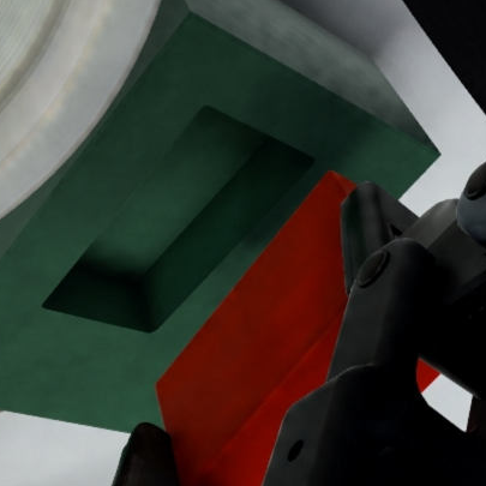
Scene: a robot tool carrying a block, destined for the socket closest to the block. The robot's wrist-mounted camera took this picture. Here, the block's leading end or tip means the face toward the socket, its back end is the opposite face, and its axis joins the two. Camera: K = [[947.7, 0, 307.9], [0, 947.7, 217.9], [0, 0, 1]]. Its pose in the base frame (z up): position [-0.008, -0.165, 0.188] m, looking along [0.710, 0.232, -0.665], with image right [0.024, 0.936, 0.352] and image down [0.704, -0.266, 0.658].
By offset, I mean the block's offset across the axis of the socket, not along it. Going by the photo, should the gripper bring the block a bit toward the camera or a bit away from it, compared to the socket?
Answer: A bit away from the camera, 1.0 mm.

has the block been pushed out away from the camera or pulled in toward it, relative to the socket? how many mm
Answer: pulled in toward the camera, 1.0 mm

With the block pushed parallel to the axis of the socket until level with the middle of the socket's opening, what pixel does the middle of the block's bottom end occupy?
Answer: [243, 202]

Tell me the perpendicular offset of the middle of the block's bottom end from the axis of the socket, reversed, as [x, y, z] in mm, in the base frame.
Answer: [4.0, -15.3, 0.0]

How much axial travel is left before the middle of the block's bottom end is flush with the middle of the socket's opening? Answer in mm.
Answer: 31.4 mm

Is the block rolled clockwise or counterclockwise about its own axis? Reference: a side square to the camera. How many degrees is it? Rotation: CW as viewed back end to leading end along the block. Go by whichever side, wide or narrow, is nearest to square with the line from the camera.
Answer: counterclockwise, 33.0°

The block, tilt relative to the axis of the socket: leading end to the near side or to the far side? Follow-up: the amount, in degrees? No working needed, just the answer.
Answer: far side, 8.4°

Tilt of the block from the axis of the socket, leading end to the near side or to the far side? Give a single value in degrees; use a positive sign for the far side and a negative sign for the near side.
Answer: 8.4

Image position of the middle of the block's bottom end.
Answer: [291, 304]

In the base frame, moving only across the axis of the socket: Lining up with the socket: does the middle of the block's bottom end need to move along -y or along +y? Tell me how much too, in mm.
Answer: -y, 15.3 mm

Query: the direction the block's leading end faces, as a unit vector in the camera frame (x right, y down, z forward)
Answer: [-0.30, -0.57, 0.77]

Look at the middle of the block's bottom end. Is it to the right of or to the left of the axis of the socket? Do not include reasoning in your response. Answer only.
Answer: right

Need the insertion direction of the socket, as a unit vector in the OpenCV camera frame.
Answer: [-0.35, -0.66, 0.67]

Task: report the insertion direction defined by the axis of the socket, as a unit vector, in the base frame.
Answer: [0.00, 0.00, -1.00]

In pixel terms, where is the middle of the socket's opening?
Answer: [178, 233]

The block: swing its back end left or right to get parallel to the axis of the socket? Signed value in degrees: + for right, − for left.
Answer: 1.1

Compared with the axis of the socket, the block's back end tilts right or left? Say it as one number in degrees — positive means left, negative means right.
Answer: 1.1

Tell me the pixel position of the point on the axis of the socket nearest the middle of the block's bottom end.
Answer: [220, 339]

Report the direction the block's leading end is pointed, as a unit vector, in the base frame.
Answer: [0.14, 0.05, -0.99]
